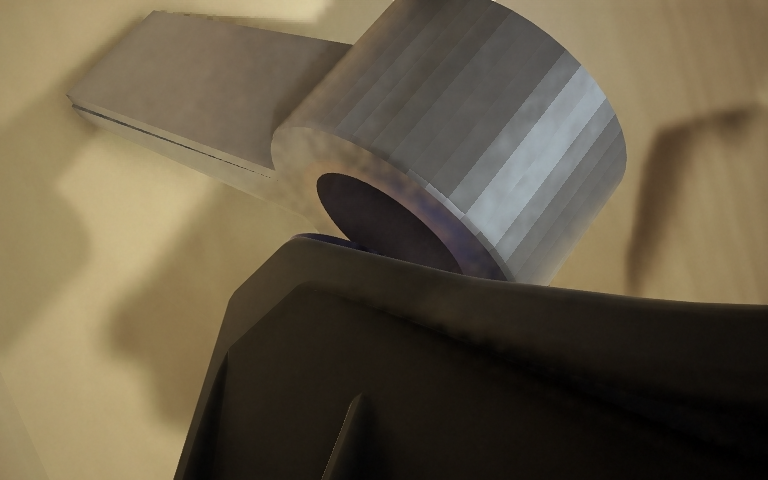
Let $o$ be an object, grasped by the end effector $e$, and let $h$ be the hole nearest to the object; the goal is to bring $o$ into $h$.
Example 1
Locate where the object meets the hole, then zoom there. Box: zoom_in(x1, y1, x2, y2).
zoom_in(200, 110, 520, 430)
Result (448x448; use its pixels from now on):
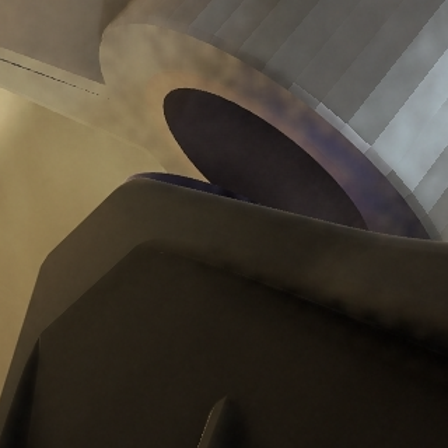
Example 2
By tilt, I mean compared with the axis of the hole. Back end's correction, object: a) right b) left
b
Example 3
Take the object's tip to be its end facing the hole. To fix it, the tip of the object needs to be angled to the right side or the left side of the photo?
It needs to be angled to the right side.
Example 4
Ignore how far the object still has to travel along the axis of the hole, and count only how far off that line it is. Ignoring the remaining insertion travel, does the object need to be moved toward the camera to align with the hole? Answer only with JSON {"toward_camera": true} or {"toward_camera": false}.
{"toward_camera": true}
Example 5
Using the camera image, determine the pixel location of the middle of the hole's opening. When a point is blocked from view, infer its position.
(264, 179)
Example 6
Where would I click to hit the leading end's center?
(225, 228)
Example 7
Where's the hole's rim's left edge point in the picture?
(164, 98)
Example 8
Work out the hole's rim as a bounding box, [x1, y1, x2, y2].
[163, 87, 371, 264]
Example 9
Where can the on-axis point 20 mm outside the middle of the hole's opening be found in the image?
(105, 376)
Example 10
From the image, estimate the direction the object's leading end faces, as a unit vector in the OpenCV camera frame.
[0.37, -0.86, 0.35]
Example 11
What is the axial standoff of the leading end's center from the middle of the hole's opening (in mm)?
4.4 mm
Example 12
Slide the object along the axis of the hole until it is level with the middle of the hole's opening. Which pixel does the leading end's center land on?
(257, 188)
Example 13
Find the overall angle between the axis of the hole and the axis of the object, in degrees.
15 degrees
